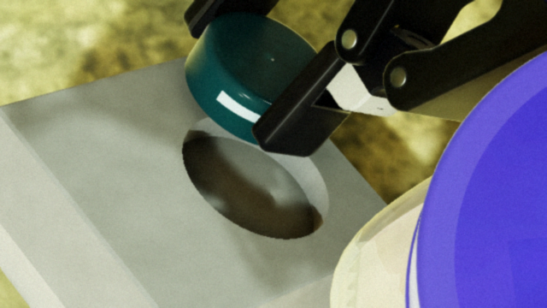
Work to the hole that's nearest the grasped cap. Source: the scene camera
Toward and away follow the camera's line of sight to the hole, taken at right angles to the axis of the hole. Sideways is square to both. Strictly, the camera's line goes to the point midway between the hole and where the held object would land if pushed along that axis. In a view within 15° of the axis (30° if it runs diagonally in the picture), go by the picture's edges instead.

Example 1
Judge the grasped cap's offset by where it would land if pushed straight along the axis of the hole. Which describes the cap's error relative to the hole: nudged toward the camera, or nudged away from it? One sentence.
It's nudged away from the camera.
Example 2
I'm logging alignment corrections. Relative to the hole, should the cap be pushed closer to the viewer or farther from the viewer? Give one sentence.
It should be pushed closer to the viewer.
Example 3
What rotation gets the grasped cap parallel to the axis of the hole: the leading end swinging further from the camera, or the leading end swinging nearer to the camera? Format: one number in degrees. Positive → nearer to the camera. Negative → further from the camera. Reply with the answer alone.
-1
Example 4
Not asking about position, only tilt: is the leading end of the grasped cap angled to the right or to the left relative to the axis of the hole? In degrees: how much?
1 deg left
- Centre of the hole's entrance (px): (256, 175)
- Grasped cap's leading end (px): (248, 95)
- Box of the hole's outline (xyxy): [182, 115, 328, 239]
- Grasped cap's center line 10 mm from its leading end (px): (265, 70)
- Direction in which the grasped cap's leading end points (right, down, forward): [-0.47, 0.66, 0.59]
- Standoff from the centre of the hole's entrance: 3.0 mm
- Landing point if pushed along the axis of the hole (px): (243, 102)
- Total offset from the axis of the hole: 28.6 mm
